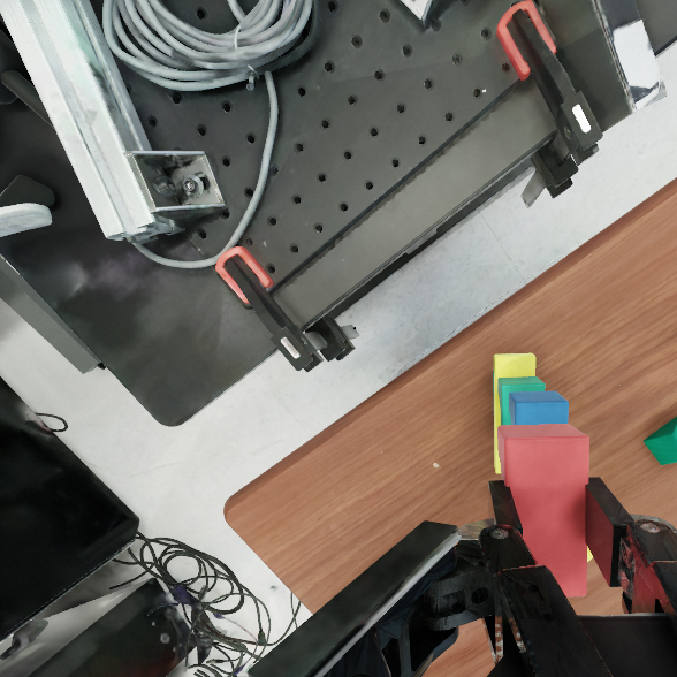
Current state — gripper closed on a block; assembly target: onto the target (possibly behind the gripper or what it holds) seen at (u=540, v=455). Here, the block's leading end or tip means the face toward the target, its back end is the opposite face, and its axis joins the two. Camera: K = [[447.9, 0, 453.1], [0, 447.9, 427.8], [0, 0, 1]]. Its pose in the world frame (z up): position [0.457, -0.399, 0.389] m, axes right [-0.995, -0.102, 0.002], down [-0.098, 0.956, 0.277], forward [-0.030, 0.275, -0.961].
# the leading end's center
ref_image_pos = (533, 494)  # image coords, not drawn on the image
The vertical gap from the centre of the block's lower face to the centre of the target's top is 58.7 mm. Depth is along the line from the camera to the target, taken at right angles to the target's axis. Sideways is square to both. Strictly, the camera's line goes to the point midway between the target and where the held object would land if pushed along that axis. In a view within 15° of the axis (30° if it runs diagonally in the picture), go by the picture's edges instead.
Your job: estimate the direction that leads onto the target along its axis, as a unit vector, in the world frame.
[0.00, 0.00, -1.00]
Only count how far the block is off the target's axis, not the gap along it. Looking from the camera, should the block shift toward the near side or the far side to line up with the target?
Far side
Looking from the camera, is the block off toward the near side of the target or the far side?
Near side
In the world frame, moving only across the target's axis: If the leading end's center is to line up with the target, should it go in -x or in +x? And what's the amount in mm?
-x, 14.8 mm
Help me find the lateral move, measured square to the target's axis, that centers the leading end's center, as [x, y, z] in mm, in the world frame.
[-14.8, 2.1, 0.0]
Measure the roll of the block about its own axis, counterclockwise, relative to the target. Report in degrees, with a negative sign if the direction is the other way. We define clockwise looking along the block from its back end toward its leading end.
0
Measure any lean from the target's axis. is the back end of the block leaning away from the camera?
no
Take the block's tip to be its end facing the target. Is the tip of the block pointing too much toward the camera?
No
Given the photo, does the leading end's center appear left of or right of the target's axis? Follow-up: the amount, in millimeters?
Left, 11.3 mm
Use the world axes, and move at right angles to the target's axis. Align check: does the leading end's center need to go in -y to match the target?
No
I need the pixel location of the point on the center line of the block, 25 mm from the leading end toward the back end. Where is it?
(544, 516)
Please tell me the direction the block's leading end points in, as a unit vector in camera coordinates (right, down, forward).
[0.01, -0.16, 0.99]
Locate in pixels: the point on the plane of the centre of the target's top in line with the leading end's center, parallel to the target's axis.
(514, 449)
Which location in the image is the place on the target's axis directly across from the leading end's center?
(567, 502)
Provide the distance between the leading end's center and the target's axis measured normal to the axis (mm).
15.0 mm
